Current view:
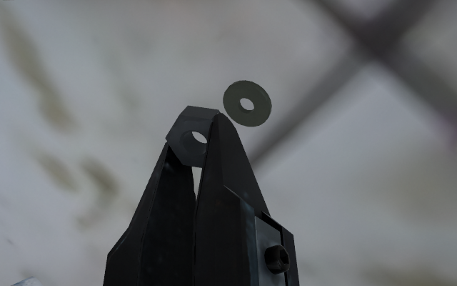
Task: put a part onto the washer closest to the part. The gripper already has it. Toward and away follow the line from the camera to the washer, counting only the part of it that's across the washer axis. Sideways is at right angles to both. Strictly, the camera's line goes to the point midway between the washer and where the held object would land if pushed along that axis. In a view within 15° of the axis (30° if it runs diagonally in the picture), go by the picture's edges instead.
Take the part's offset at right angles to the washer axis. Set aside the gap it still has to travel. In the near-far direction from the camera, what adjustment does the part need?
Move it farther from the camera.
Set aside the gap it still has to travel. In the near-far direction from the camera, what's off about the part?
It's too near the camera.
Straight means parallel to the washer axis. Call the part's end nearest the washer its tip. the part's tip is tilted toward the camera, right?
no
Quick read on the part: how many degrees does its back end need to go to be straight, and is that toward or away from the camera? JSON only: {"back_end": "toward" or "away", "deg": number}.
{"back_end": "away", "deg": 10}
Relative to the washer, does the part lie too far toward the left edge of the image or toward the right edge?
It lies too far toward the left edge.
